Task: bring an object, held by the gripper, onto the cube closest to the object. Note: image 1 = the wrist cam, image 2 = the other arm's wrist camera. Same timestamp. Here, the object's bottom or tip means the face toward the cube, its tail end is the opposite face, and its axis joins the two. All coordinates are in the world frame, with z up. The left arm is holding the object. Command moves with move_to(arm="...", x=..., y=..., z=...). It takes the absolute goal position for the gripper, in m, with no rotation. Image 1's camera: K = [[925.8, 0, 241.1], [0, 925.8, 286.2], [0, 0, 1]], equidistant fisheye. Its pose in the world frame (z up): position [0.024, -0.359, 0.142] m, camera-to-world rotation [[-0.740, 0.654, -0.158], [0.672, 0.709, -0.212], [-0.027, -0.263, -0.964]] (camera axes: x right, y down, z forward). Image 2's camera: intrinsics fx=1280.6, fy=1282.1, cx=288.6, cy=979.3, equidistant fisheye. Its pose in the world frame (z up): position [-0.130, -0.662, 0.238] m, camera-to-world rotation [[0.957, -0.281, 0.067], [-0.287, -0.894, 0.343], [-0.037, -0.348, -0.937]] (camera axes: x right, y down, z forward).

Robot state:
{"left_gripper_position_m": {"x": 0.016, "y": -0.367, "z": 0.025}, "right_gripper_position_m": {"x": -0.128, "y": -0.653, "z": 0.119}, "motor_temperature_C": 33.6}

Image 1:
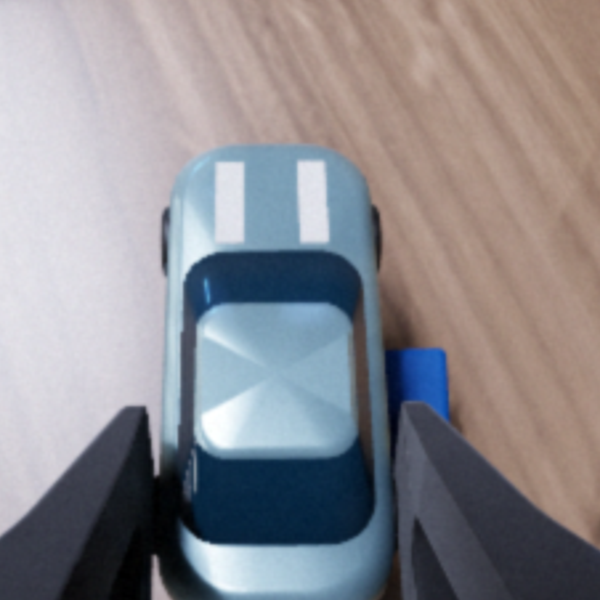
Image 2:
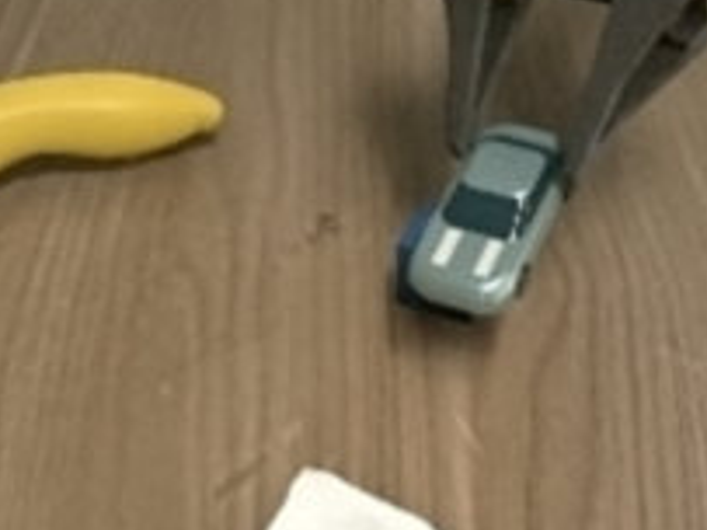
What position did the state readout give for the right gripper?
{"x": -0.128, "y": -0.653, "z": 0.119}
